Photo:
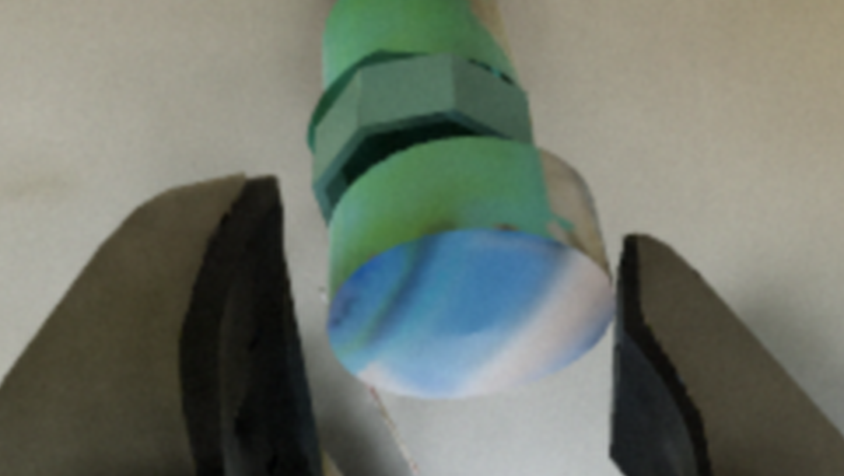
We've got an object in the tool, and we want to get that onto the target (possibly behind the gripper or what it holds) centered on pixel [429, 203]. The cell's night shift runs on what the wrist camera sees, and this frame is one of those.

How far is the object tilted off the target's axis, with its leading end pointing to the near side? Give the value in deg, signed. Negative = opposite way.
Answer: 3
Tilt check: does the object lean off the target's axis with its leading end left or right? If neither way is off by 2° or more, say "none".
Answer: none
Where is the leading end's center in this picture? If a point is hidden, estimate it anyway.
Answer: (459, 234)
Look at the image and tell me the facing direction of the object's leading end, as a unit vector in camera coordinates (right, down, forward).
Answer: [0.01, -0.81, 0.59]
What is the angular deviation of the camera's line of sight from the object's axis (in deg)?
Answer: 49°
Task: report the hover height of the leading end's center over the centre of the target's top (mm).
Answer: 5.3 mm
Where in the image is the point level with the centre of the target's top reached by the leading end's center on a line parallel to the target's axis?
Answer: (457, 203)
